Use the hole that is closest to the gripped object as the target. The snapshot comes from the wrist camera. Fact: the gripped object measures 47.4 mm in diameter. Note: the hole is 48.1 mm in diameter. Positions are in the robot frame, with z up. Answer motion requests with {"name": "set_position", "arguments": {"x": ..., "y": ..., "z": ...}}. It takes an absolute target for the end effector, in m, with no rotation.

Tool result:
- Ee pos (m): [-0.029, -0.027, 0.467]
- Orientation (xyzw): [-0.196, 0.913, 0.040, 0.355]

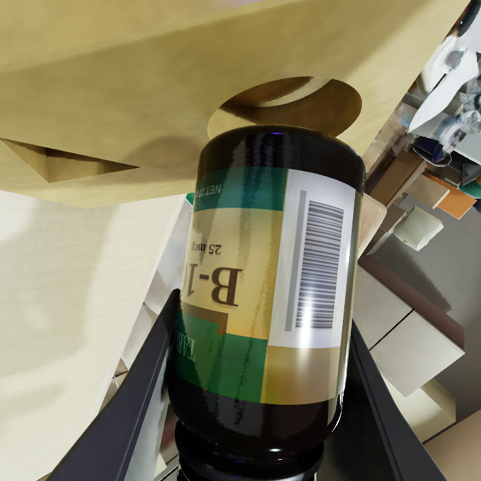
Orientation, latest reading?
[-0.196, 0.913, 0.040, 0.355]
